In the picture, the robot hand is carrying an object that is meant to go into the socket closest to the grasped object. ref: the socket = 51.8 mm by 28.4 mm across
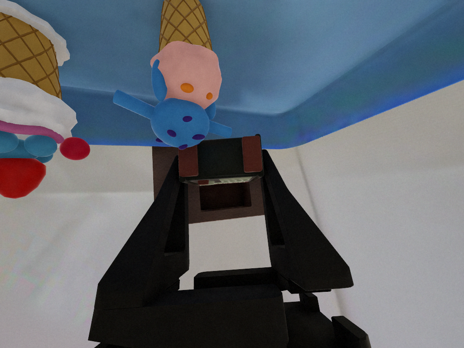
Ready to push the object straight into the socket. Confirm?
No. Swing the object's tail end 11 deg to the right and 2 deg toward the top of the picture, pivoting on its leading end. Move the object 3.8 mm to the right and 21.5 mm toward the bottom of the picture. Then guide it straight in.
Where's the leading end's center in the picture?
(225, 170)
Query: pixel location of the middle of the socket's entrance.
(225, 195)
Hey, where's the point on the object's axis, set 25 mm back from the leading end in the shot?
(223, 166)
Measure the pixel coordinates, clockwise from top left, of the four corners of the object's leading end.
(197, 158), (250, 155), (252, 182), (199, 186)
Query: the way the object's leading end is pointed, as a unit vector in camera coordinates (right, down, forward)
[0.01, 0.11, 0.99]
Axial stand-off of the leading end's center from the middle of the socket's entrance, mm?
Can't tell exactly from nearly end-on: probably 11 to 30 mm. A look from the side would help.
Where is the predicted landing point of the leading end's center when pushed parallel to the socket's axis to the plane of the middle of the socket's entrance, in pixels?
(222, 174)
